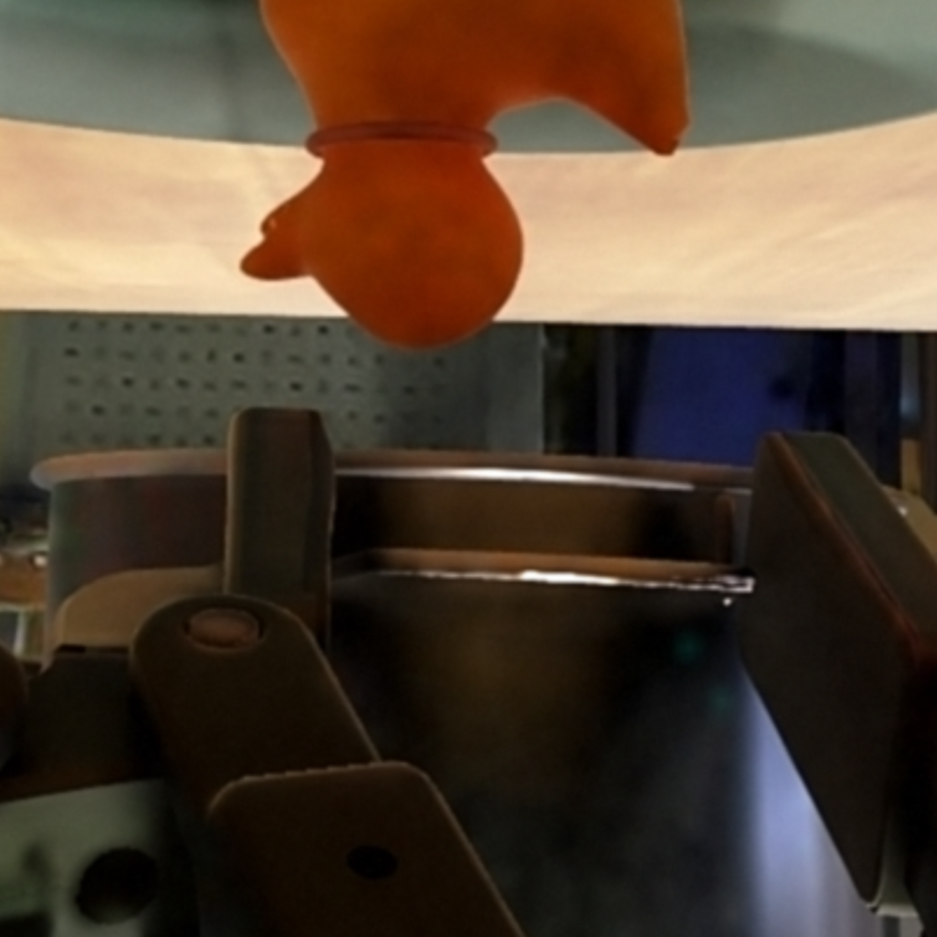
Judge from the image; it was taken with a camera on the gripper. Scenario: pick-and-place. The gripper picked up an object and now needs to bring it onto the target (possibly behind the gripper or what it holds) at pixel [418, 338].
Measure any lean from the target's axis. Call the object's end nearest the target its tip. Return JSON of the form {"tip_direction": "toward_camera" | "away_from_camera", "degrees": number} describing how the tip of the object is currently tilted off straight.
{"tip_direction": "away_from_camera", "degrees": 3.9}
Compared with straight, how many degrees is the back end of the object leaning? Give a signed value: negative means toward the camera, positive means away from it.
-3.9°
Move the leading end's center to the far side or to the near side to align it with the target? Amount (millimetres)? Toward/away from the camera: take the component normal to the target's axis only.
Hard to tell from this view: somewhere between 17.0 mm to the near side and 2.0 mm to the near side. A closer look or another angle would help.
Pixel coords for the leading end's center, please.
[456, 483]
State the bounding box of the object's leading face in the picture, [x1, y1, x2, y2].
[31, 443, 907, 510]
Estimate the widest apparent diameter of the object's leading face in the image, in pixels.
876 px
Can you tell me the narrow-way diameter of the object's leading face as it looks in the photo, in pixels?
62 px
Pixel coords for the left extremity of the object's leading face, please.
[35, 469]
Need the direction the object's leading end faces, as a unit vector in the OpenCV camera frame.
[0.04, -0.97, 0.24]
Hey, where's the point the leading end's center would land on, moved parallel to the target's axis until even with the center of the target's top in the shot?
[456, 341]
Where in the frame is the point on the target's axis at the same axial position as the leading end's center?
[416, 482]
